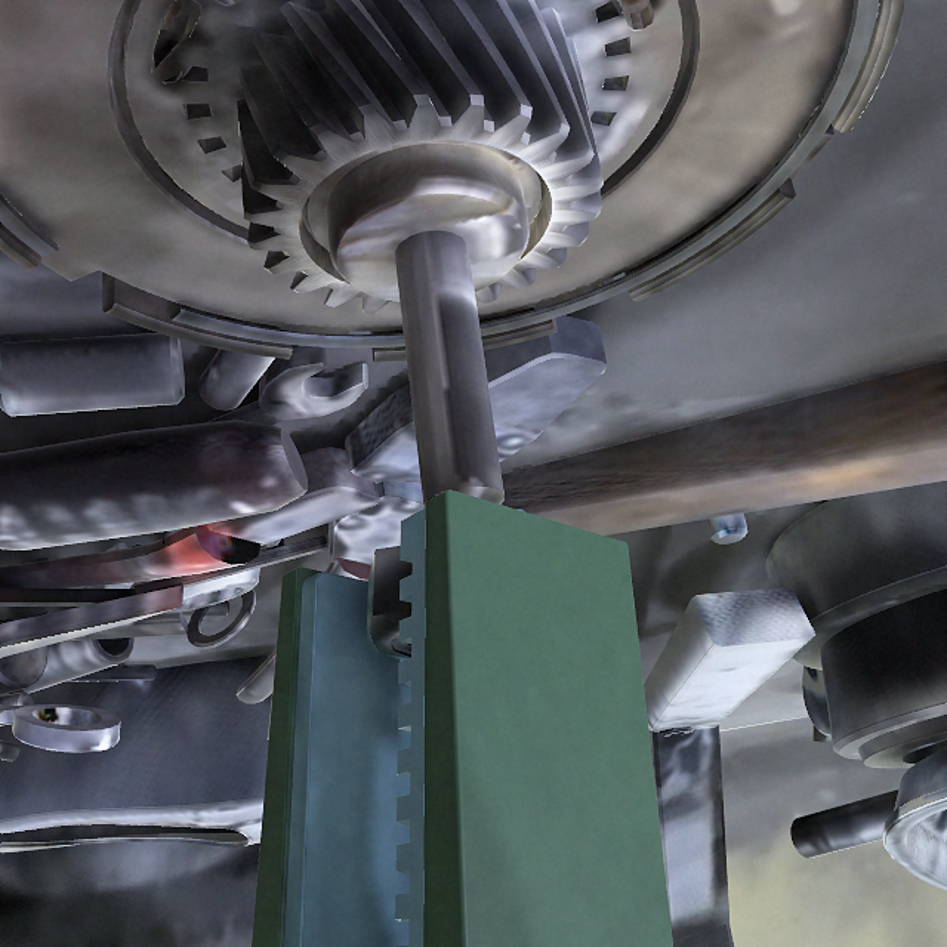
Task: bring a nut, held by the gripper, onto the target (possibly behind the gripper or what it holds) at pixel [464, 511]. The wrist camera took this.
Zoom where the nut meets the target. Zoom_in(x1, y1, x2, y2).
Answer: zoom_in(300, 380, 590, 670)
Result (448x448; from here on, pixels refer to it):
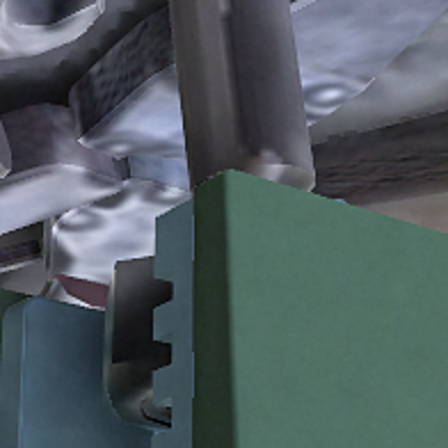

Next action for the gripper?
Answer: Swing the nut's rear end 7° to the right, pivoting on its leading end. Shift the nut 2.4 mm to the right and 1.6 mm further from the camera. Then slide it straight on.

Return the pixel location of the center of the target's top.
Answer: (254, 203)

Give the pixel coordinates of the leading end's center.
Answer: (230, 291)

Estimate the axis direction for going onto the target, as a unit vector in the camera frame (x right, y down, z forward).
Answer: [-0.12, -0.91, 0.39]

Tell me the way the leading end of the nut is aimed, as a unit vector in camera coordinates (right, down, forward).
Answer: [0.00, -0.91, 0.42]

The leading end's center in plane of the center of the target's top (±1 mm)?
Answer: No

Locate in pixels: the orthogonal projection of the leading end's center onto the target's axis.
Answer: (266, 294)

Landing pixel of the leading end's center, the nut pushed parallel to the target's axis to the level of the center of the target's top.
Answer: (219, 199)
